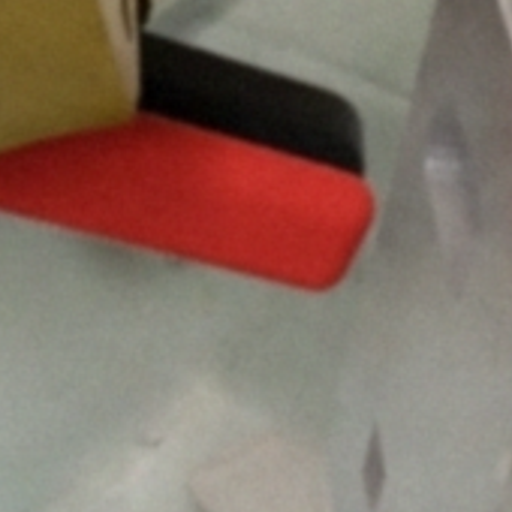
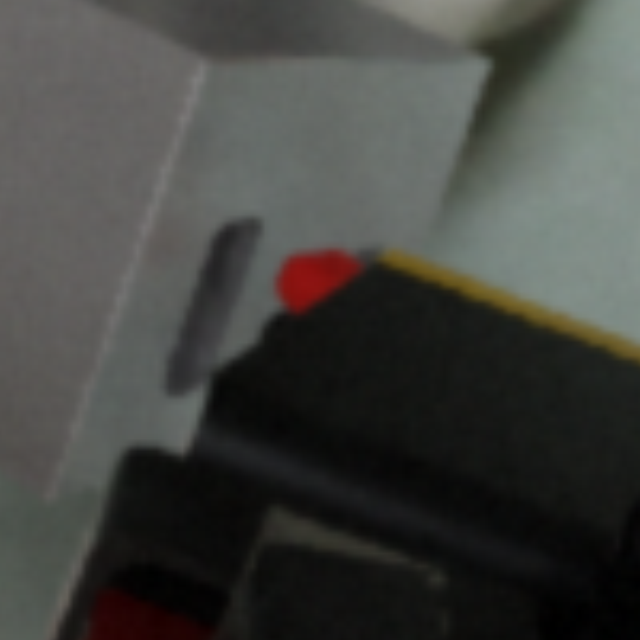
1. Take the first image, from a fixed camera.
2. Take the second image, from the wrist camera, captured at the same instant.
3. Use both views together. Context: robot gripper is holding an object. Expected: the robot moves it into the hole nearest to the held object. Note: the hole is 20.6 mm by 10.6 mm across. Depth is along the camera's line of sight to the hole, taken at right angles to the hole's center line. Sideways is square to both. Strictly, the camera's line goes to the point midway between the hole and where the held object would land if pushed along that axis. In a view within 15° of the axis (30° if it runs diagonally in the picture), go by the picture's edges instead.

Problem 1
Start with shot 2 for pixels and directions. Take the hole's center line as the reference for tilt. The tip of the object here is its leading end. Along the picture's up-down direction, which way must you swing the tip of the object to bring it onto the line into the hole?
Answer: Downward

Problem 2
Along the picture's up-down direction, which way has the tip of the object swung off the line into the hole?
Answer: Upward

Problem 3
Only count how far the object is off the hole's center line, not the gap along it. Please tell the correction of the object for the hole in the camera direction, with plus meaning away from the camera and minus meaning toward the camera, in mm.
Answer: +2 mm

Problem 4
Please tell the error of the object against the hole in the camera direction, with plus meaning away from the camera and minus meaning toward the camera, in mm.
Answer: -2 mm

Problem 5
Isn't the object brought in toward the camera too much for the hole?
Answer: Yes

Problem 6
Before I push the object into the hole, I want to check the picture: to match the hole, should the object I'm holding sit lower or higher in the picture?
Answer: lower

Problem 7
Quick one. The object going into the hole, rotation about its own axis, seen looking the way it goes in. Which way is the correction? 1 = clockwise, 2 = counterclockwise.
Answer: 1

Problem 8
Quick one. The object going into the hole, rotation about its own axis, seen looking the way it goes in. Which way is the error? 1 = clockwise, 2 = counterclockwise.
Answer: 2

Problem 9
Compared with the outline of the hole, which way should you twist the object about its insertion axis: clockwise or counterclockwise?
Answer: Twist it clockwise.

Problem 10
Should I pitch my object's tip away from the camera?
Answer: No.

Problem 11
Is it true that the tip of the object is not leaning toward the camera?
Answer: Yes
